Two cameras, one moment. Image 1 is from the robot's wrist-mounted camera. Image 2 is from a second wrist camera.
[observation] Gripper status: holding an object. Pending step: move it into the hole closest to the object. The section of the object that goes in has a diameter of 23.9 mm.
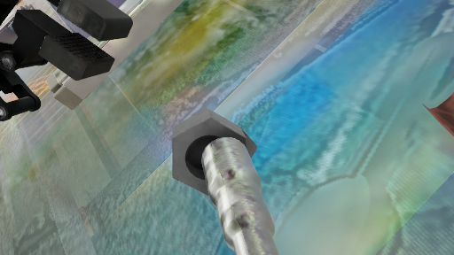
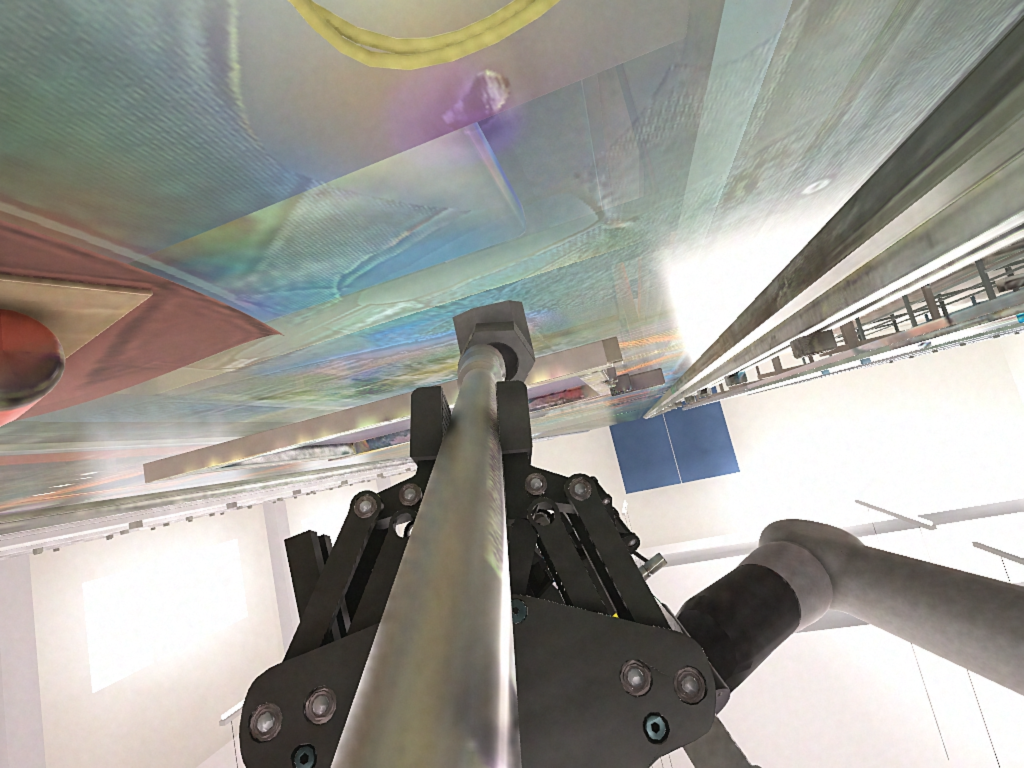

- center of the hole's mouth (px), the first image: [209, 158]
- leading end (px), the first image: [224, 157]
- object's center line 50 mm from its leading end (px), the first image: [245, 222]
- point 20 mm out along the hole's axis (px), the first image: [213, 173]
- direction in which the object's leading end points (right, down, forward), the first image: [-0.17, -0.45, 0.88]
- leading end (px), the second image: [482, 365]
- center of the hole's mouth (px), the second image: [496, 363]
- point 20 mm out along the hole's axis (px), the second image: [495, 375]
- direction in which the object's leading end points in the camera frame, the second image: [-0.04, -0.19, 0.98]
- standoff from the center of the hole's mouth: 5.5 mm
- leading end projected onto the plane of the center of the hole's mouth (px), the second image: [483, 362]
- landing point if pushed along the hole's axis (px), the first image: [223, 153]
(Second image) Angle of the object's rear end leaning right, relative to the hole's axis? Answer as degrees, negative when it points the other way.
1
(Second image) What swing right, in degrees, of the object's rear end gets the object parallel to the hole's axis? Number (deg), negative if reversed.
-1
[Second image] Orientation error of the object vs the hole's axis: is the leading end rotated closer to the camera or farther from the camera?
farther
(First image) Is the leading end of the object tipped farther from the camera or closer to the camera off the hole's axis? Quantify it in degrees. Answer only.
closer, 10 degrees
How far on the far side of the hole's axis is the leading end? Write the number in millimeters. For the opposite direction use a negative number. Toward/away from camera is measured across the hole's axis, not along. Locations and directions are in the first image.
-0.2
